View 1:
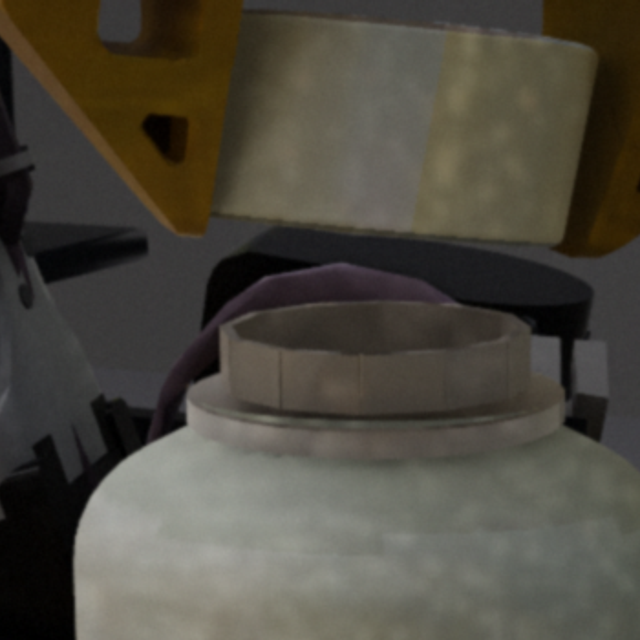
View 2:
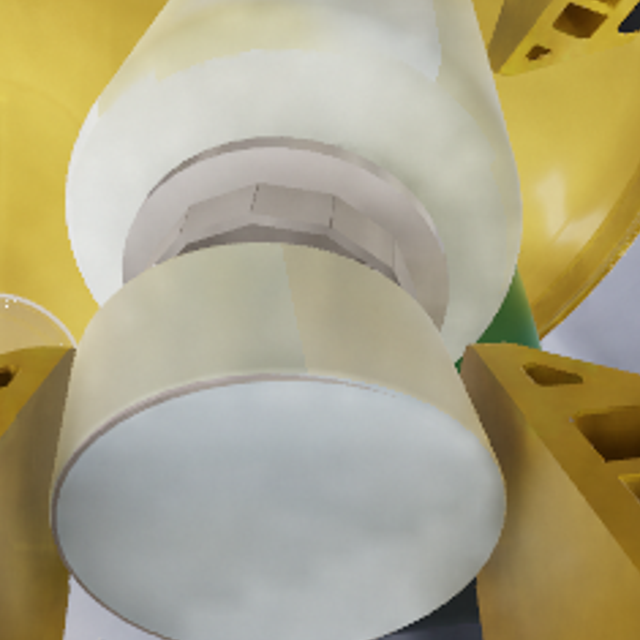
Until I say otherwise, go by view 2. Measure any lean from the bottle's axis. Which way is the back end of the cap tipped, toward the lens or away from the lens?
Toward the lens
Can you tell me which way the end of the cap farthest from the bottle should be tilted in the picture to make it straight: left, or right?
Left
